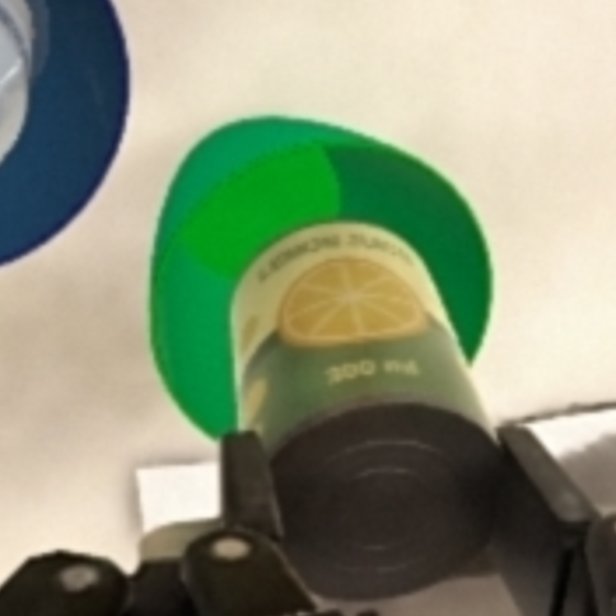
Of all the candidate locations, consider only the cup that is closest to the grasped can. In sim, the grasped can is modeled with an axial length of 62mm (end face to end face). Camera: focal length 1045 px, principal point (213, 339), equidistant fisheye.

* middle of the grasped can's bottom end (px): (332, 308)
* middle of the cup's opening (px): (328, 314)
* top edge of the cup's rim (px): (335, 146)
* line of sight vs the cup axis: 28°
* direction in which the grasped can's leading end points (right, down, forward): [-0.03, -0.54, 0.84]
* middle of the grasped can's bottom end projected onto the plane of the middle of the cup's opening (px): (322, 292)
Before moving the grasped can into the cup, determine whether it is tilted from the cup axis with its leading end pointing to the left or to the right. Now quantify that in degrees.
right, 7°
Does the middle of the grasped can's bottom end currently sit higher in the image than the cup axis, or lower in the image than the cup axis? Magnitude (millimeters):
higher, 5.2 mm
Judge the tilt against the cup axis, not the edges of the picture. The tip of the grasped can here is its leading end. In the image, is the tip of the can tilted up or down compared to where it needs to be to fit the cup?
up
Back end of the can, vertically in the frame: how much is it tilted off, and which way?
7°, down
